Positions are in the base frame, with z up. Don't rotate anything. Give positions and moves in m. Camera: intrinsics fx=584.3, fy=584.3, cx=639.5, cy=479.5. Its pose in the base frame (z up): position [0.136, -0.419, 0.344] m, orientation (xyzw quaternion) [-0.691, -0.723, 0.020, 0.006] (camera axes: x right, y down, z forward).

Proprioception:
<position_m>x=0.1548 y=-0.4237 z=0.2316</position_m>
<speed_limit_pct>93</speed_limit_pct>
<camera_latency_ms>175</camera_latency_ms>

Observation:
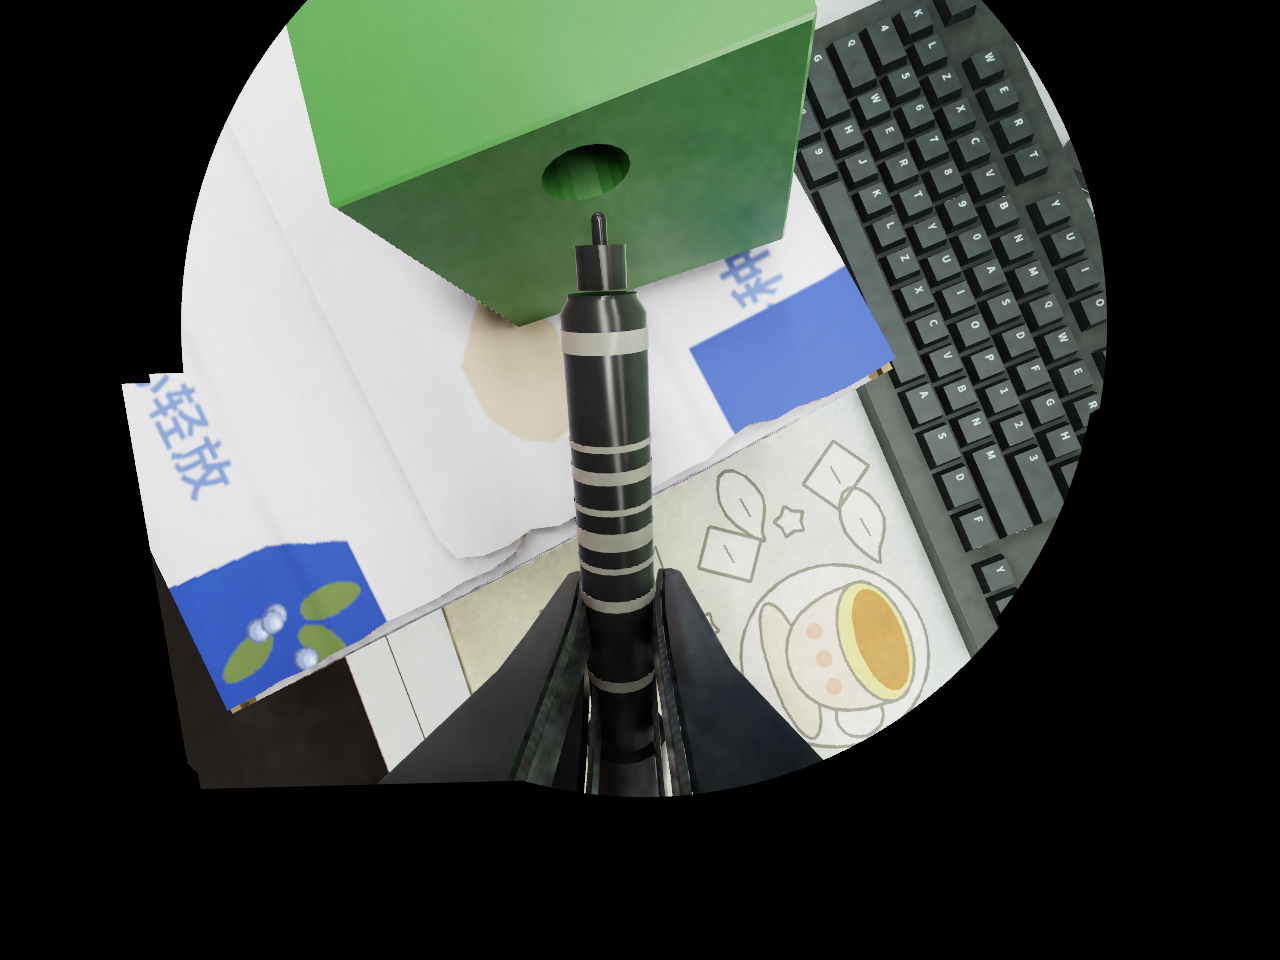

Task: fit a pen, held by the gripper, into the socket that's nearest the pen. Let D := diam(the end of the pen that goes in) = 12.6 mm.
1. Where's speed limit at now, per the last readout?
93%

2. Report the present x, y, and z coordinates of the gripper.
x=0.1548 y=-0.4237 z=0.2316

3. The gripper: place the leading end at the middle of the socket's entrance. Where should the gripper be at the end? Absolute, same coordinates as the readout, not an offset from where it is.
x=0.1460 y=-0.4265 z=0.2249
